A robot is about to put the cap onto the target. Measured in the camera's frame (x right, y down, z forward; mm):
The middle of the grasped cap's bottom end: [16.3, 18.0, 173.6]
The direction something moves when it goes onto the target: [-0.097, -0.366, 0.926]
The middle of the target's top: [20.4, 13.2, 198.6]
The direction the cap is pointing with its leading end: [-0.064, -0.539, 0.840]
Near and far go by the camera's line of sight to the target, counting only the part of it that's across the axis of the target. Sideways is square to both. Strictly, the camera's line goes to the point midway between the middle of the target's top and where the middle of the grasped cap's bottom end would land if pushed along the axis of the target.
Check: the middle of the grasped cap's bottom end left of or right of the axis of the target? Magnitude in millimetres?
left, 4.2 mm

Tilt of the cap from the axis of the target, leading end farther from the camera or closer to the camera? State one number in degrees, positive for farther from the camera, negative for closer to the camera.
-10

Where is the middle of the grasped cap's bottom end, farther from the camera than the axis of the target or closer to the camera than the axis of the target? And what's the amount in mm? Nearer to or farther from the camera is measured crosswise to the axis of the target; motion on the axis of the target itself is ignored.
closer, 6.8 mm

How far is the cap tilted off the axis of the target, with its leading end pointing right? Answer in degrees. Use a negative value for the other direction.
+6
